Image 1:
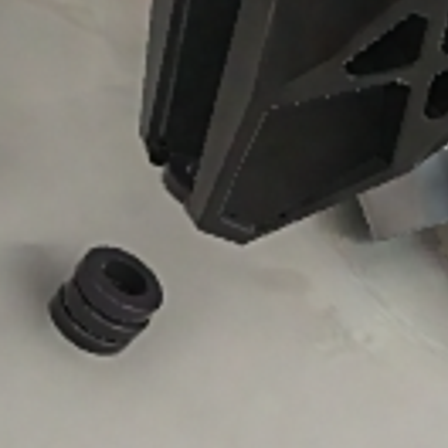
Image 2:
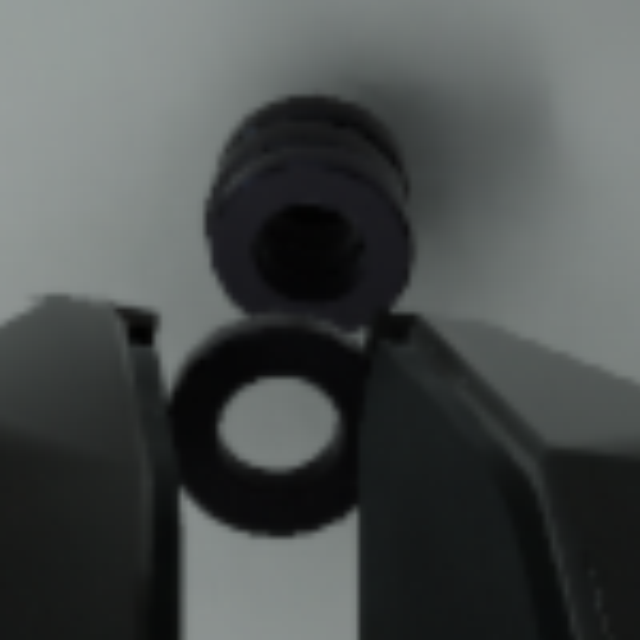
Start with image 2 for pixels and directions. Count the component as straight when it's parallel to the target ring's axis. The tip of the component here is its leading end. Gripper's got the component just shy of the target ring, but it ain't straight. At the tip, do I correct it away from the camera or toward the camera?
Toward
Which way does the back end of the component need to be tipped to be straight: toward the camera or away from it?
The back end needs to be tipped away from the camera.
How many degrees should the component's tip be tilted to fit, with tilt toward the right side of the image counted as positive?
6°
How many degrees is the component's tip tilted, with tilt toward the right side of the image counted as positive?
-6°
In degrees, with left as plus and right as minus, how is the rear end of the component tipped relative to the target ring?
-6°
